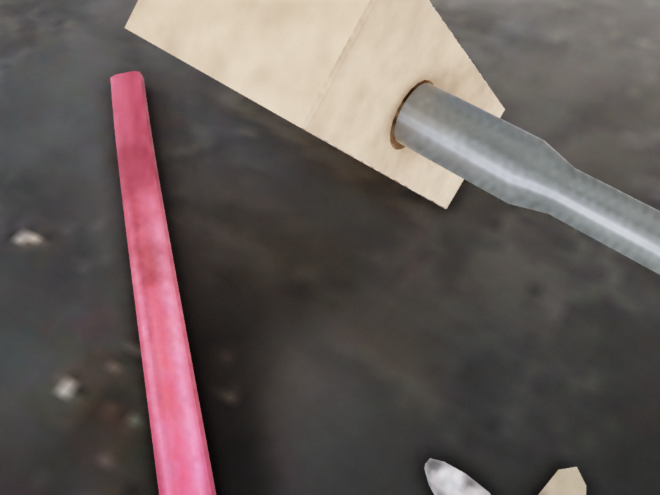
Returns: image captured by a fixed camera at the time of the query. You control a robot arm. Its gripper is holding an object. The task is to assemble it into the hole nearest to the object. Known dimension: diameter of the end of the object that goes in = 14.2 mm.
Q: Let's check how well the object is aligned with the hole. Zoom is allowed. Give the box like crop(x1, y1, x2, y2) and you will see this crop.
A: crop(310, 30, 620, 340)
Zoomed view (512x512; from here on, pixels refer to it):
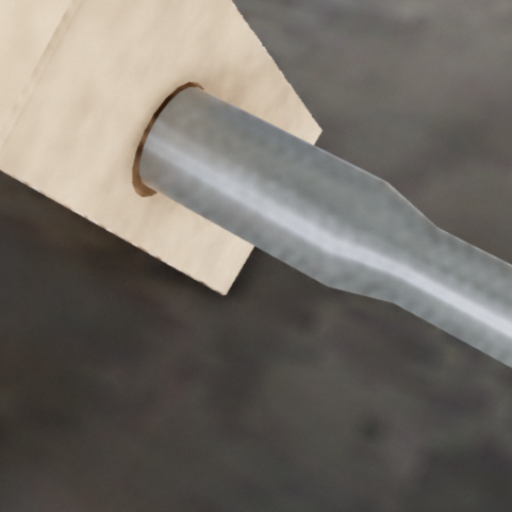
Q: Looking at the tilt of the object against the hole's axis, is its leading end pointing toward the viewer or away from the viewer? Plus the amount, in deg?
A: 0 degrees
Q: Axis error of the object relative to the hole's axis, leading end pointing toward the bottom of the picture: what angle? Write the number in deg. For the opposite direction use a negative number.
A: -1
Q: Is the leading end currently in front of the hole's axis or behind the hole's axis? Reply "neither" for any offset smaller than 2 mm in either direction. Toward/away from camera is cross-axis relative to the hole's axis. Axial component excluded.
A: In front
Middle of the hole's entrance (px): [169, 140]
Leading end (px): [172, 137]
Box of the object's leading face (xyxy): [139, 87, 204, 186]
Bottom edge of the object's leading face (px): [146, 186]
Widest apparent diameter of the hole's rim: 127 px
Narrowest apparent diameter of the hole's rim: 51 px
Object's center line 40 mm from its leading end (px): [445, 281]
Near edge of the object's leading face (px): [151, 127]
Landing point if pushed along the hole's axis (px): [162, 132]
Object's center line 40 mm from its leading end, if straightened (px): [448, 277]
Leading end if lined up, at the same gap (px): [179, 145]
